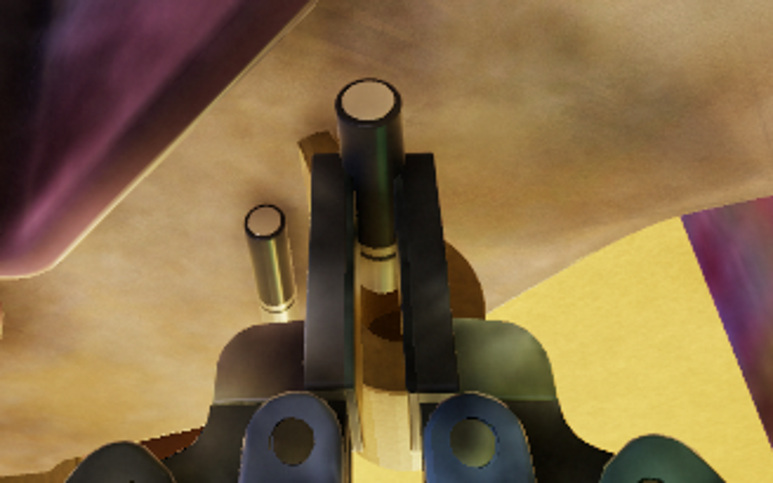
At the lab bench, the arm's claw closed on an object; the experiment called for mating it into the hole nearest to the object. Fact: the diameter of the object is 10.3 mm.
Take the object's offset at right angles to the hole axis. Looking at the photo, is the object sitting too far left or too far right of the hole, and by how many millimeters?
Too far left, 2.0 mm
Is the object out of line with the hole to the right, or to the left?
left
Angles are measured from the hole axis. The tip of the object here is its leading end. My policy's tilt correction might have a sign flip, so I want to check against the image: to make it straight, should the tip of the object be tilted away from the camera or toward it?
The tip should be tilted away from the camera.
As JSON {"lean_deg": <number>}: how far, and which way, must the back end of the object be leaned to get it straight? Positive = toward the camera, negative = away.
{"lean_deg": 1.6}
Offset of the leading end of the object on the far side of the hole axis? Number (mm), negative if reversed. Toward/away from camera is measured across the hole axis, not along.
3.9
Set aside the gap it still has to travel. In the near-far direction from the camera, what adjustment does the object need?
Move it nearer the camera.
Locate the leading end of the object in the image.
(382,270)
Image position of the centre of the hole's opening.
(395,301)
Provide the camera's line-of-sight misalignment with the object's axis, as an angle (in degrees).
32.4°
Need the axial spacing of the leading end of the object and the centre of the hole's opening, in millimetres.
3.8 mm
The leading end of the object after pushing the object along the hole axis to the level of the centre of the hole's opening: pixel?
(383,282)
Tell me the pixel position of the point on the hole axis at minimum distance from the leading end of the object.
(395,290)
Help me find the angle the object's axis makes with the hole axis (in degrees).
1.6°
